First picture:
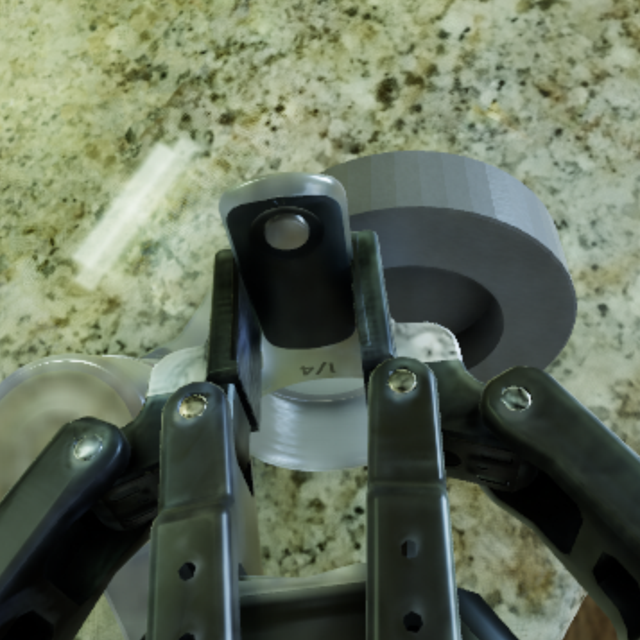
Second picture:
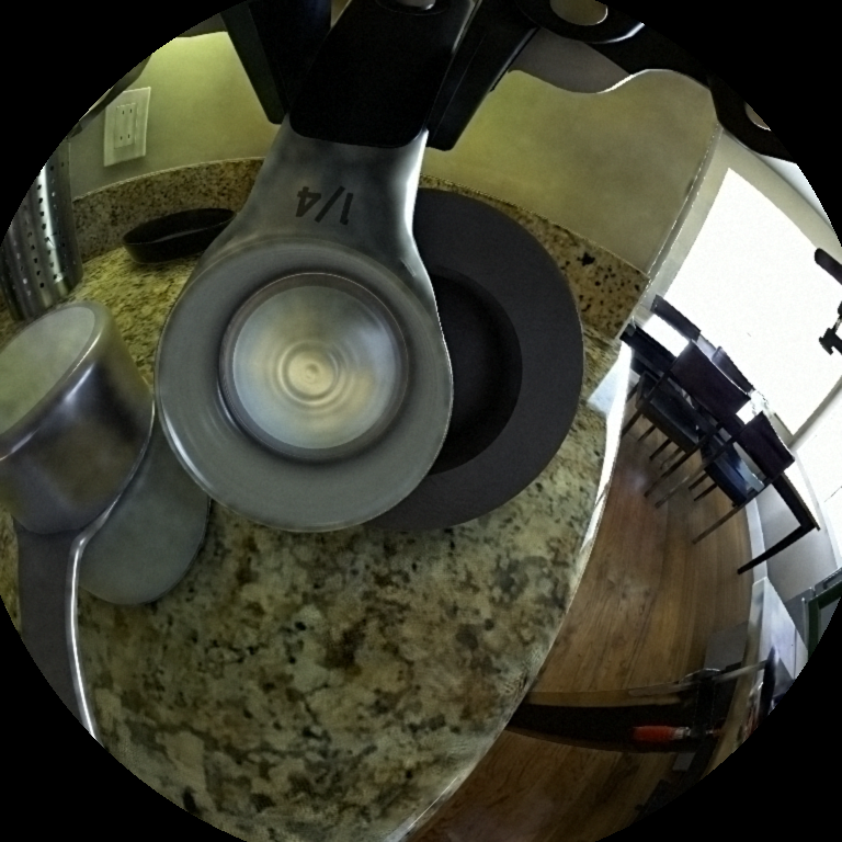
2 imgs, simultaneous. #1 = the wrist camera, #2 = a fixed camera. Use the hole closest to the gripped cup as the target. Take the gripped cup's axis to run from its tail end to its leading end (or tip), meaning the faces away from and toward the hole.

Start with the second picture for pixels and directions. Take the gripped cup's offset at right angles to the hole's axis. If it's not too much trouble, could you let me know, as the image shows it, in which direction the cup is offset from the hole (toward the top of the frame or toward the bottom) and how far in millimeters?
Toward the top of the frame, 4 mm

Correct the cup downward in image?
Yes

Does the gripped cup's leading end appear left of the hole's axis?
yes

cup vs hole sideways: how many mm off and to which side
27 mm, left

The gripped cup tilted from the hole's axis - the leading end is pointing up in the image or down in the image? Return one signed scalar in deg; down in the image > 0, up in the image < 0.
-4

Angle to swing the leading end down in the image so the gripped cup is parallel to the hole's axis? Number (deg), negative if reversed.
4

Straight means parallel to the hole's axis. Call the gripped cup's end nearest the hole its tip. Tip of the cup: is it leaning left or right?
Left.

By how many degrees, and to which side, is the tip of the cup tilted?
5° to the left
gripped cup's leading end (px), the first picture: [326, 358]
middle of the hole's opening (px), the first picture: [407, 331]
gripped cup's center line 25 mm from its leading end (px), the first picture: [332, 427]
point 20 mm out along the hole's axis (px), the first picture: [410, 382]
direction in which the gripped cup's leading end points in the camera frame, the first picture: [-0.06, -0.74, 0.67]
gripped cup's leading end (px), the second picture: [311, 371]
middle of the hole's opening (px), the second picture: [415, 376]
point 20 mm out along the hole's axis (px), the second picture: [421, 394]
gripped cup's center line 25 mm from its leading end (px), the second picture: [289, 405]
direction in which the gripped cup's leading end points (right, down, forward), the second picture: [-0.16, -0.39, 0.91]
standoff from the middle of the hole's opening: 8 mm
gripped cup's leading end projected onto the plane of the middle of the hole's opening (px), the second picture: [318, 366]
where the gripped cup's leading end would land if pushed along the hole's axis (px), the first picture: [327, 339]

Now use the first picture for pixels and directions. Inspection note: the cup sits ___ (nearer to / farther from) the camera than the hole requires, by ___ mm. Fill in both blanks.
Farther from, 4 mm

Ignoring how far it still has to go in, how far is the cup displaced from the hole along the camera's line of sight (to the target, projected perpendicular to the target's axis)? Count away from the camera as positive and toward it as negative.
+4 mm
